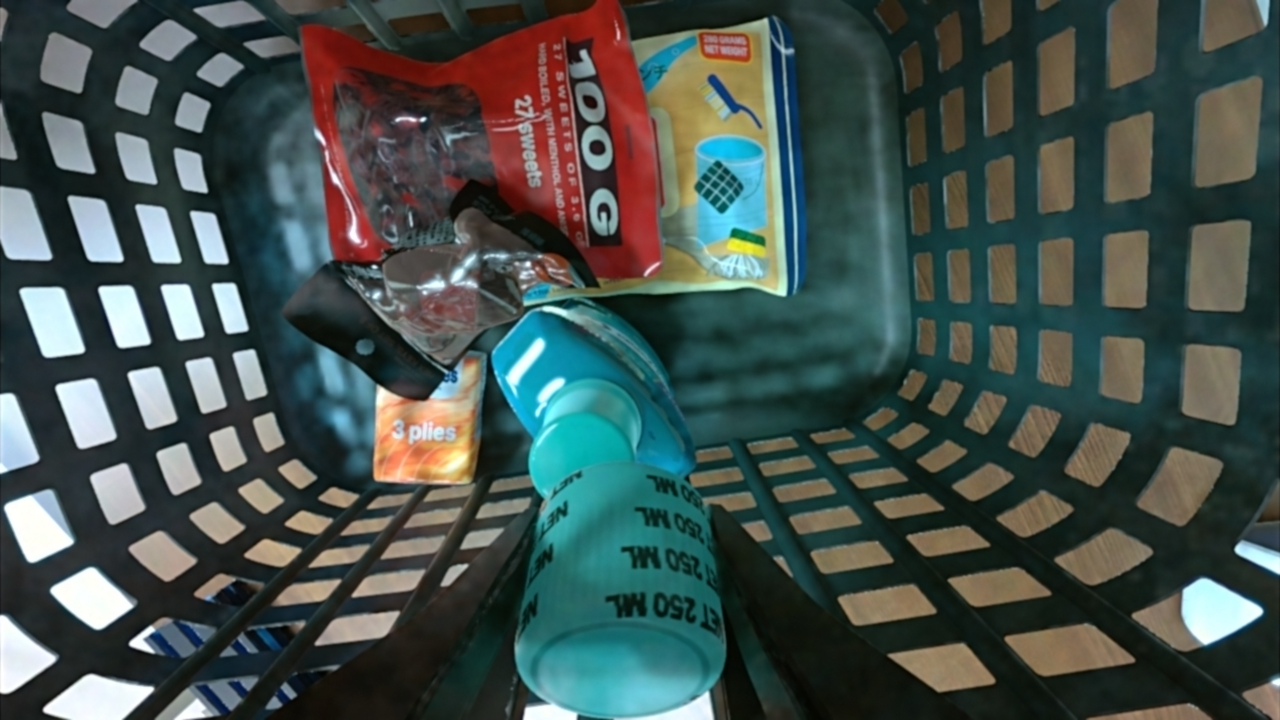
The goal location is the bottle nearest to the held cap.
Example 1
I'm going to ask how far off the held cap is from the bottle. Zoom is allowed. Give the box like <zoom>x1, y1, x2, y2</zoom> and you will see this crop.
<zoom>470, 330, 840, 700</zoom>
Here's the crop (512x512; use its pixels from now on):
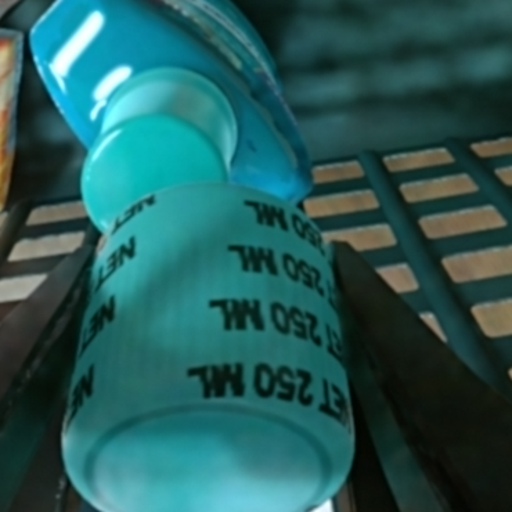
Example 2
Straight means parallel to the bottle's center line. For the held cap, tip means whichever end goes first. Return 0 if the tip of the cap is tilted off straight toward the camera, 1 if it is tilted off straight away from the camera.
0
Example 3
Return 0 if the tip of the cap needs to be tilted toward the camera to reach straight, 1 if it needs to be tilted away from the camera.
1
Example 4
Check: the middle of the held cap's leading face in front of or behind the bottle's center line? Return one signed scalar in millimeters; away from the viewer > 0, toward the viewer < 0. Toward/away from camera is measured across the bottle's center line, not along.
4
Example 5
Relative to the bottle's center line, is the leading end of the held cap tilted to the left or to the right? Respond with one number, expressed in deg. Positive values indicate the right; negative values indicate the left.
-3
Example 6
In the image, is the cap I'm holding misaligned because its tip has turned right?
No
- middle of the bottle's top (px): [154, 188]
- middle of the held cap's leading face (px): [213, 262]
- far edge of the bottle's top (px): [145, 256]
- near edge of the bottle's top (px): [164, 117]
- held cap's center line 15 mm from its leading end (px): [211, 359]
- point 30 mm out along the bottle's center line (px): [126, 290]
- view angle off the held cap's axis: 49°
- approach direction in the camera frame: [-0.02, -0.17, 0.99]
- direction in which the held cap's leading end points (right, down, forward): [-0.01, -0.49, 0.87]
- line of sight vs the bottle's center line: 23°
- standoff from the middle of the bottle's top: 13 mm
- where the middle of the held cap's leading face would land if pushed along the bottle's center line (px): [214, 222]
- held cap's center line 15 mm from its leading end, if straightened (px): [211, 326]
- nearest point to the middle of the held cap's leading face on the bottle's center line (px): [144, 224]
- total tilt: 20°
